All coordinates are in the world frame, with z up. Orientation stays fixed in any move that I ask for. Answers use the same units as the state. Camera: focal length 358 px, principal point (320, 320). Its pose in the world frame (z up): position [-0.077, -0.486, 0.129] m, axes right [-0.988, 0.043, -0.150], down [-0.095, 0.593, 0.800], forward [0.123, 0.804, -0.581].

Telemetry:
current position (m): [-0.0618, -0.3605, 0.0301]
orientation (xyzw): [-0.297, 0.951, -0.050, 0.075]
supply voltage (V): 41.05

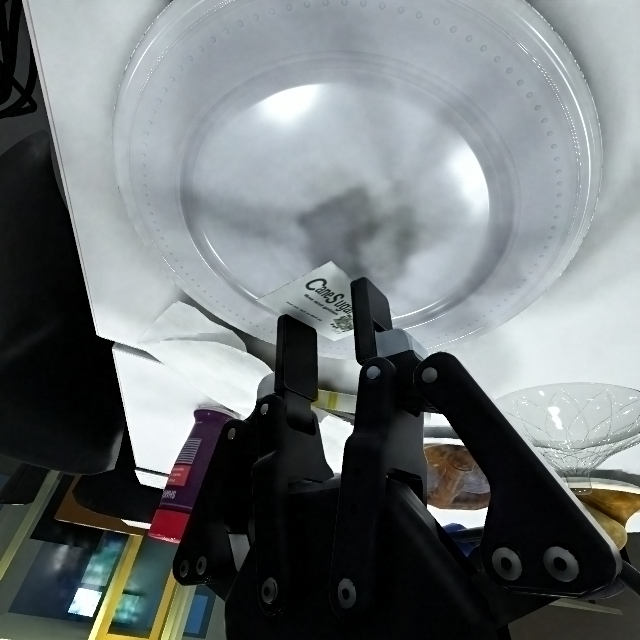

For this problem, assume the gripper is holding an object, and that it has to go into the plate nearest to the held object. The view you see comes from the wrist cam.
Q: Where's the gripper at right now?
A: [-0.0618, -0.3605, 0.0301]
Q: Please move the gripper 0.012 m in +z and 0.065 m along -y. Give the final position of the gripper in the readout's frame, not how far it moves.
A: [-0.0618, -0.4255, 0.0421]
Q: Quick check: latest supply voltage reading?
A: 41.05 V
